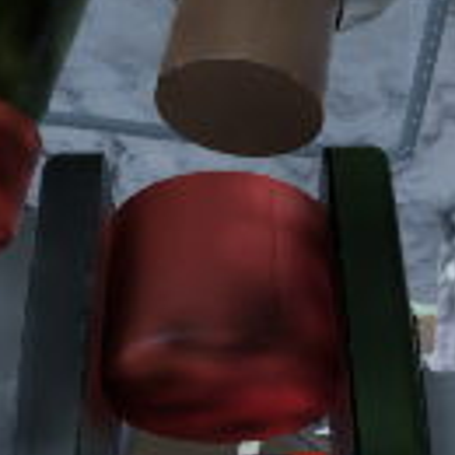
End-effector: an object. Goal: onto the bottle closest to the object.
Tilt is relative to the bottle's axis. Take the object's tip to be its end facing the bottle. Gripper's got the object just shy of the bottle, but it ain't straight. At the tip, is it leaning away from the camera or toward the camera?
Away

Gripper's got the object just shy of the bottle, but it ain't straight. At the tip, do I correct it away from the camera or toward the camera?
Toward

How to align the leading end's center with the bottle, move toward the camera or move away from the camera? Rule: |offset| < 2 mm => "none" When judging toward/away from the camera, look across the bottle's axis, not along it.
none

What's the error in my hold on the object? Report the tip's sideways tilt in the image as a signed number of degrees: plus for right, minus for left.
-8°

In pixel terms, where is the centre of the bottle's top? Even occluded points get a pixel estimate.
(238, 111)

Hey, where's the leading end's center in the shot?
(220, 239)

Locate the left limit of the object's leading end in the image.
(107, 232)

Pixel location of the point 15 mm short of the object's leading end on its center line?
(222, 356)

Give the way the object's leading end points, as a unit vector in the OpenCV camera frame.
[-0.04, -0.73, 0.69]

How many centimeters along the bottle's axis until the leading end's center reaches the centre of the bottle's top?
1.76 cm

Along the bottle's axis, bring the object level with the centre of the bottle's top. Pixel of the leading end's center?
(243, 112)

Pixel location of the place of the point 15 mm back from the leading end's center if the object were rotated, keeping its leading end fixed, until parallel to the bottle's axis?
(199, 362)

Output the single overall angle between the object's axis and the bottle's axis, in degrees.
12°
